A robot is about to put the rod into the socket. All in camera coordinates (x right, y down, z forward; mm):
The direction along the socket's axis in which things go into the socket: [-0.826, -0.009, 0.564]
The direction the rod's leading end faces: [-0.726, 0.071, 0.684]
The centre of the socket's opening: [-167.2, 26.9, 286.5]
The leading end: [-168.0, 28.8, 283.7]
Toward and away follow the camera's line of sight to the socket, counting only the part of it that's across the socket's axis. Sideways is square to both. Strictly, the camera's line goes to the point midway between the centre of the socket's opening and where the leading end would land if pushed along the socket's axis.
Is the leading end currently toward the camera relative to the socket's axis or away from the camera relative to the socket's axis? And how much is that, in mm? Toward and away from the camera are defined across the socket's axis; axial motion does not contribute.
2.3 mm toward
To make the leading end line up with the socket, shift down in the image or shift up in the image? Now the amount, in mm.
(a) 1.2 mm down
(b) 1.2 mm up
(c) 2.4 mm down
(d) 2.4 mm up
d
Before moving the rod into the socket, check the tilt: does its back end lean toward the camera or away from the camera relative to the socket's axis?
toward
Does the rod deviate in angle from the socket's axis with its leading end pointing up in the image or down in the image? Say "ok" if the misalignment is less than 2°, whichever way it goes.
down
